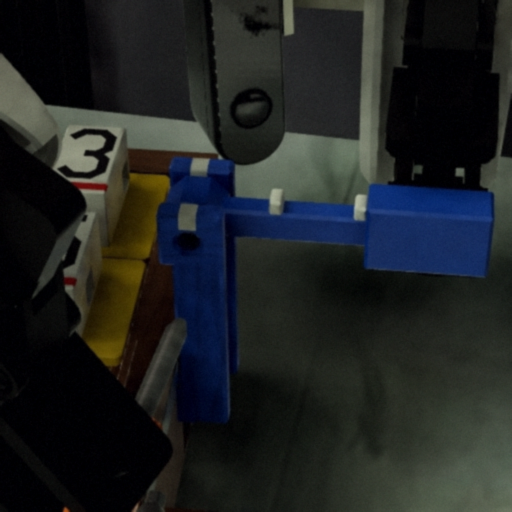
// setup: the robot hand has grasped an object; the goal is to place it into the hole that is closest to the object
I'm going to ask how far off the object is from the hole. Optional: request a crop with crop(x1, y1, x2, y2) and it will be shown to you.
crop(90, 180, 310, 400)
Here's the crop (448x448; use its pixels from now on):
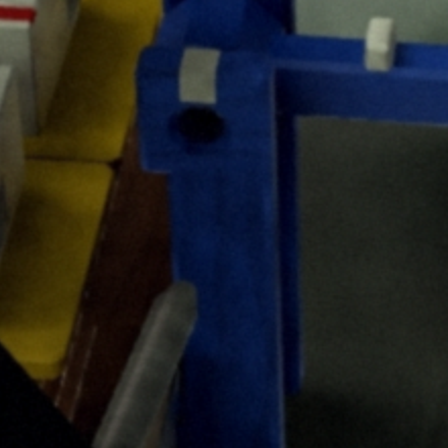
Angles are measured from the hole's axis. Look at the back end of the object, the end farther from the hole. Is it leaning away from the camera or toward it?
Away
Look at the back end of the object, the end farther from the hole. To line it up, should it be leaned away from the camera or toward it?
Toward it
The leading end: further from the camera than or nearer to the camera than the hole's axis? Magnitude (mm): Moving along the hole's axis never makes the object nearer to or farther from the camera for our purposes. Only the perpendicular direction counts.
2.1 mm nearer
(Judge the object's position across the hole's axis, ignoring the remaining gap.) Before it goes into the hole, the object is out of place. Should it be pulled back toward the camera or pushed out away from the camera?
Pushed out
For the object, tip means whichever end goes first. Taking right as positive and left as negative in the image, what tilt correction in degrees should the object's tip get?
-7°
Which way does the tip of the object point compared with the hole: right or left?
Right
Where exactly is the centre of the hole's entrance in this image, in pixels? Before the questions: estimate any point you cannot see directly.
(199, 130)
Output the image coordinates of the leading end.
(185, 286)
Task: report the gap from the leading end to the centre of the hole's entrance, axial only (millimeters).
34.7
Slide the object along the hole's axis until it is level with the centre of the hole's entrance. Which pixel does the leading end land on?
(225, 124)
